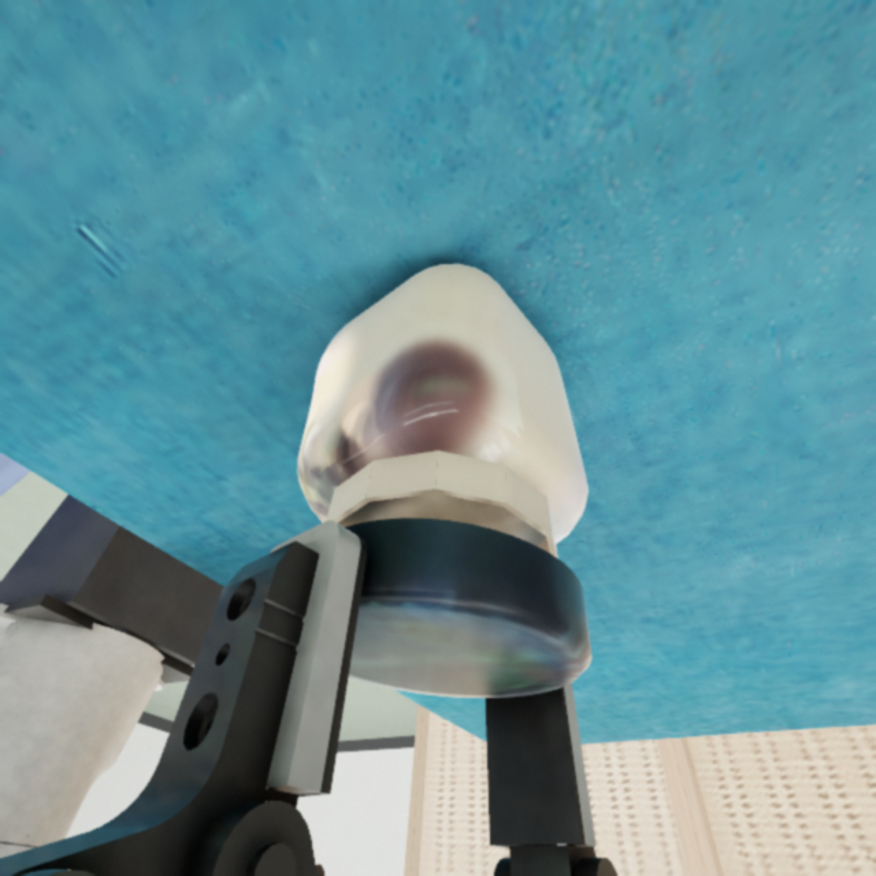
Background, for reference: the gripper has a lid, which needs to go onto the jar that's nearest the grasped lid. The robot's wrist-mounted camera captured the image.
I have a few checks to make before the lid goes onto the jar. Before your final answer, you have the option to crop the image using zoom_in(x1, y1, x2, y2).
zoom_in(240, 400, 670, 830)
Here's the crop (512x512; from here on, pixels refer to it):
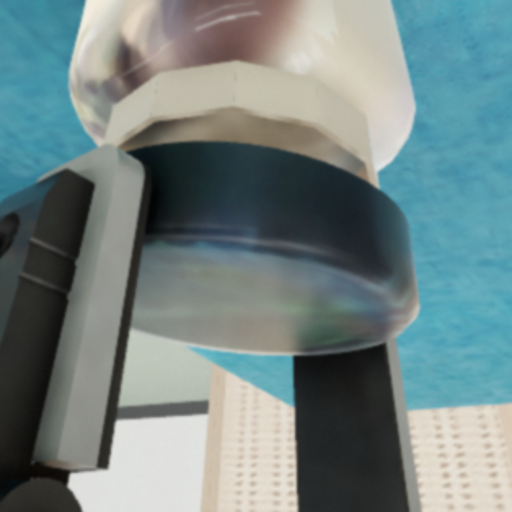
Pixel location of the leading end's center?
x=232, y=232
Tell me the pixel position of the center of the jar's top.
x=236, y=196
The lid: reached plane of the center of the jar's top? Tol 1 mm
no
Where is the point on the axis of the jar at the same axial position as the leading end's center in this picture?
x=233, y=244
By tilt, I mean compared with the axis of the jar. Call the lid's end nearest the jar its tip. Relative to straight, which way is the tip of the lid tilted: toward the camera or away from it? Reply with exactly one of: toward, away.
toward
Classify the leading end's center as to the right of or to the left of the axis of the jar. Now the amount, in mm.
left, 0.5 mm
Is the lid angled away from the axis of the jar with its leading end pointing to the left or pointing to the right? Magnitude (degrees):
right, 3 degrees
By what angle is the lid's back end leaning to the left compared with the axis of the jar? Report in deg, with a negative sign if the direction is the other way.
3
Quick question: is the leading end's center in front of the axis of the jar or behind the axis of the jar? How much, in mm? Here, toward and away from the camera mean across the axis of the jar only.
in front, 5.2 mm
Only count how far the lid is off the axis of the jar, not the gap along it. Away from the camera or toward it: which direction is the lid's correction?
Away from the camera.
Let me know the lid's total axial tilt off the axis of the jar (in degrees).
5 degrees
